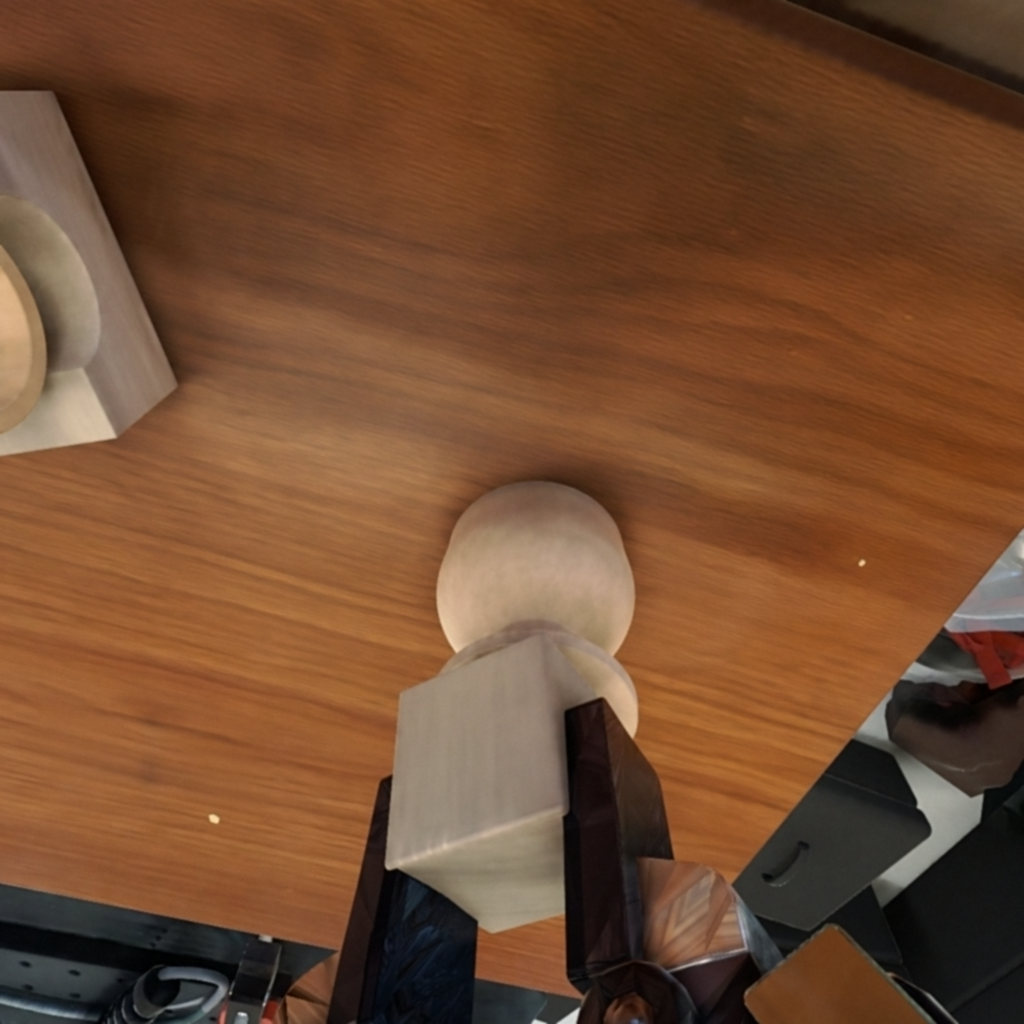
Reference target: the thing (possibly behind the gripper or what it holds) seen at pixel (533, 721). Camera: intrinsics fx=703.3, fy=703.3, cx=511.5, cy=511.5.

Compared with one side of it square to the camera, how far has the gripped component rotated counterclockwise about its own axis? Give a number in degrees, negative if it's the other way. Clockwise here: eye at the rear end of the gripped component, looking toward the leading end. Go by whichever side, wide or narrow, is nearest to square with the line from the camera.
29

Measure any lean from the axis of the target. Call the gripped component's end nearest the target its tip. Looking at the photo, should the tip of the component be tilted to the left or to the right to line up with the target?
To the right.

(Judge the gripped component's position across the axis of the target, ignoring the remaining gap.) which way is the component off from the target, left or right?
left

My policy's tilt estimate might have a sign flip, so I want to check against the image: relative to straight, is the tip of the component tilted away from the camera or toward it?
The tip is tilted toward the camera.

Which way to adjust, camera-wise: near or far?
Far.

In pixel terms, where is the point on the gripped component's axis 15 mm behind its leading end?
[515, 785]

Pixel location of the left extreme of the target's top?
[428, 717]

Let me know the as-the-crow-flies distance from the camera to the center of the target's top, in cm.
14.3 cm

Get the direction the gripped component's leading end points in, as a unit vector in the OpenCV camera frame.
[-0.04, -0.63, 0.78]

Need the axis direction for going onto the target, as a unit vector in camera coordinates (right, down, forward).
[0.04, -0.51, 0.86]

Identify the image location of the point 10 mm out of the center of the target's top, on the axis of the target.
[532, 763]

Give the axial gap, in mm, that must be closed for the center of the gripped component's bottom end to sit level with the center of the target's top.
9 mm

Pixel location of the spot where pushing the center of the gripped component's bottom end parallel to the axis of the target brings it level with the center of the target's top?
[514, 669]

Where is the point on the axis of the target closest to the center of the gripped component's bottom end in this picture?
[532, 758]
